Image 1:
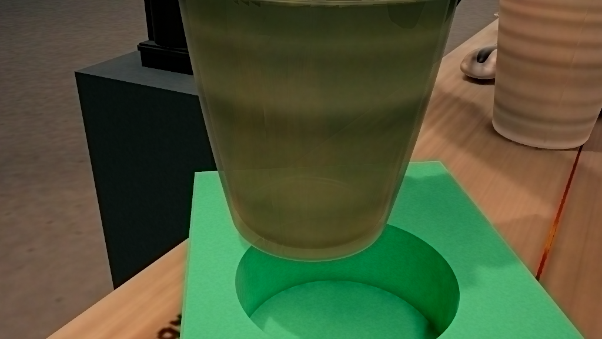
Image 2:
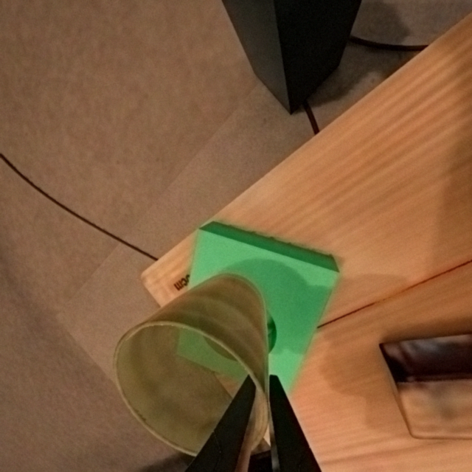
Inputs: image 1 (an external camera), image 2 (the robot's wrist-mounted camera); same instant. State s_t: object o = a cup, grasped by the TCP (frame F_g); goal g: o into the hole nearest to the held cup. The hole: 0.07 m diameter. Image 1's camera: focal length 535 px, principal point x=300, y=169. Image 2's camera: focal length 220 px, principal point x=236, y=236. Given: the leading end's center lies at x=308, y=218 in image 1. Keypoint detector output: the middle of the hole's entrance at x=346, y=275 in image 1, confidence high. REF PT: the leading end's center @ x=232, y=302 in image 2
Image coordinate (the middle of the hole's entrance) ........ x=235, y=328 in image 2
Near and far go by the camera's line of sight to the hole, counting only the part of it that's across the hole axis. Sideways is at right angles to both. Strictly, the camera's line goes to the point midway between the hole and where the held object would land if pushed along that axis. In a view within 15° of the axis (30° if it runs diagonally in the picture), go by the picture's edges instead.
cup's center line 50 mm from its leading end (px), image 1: x=313, y=83
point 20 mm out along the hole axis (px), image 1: x=349, y=222
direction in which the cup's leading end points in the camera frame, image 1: [-0.02, 0.89, 0.46]
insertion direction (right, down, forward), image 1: [-0.02, 0.89, 0.46]
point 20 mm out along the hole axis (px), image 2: x=228, y=344
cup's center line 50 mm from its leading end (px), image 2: x=208, y=346
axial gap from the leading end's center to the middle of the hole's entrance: 4.7 mm
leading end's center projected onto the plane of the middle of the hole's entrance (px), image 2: x=233, y=299
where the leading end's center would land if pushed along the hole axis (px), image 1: x=308, y=229

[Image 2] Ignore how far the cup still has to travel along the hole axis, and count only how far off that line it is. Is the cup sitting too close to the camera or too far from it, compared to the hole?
Too close

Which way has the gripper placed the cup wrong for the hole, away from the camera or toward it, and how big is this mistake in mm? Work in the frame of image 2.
Toward the camera, 25.8 mm.

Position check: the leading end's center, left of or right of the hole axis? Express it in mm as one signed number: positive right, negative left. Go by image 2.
-12.0

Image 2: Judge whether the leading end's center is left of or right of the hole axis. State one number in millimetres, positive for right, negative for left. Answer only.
-12.0
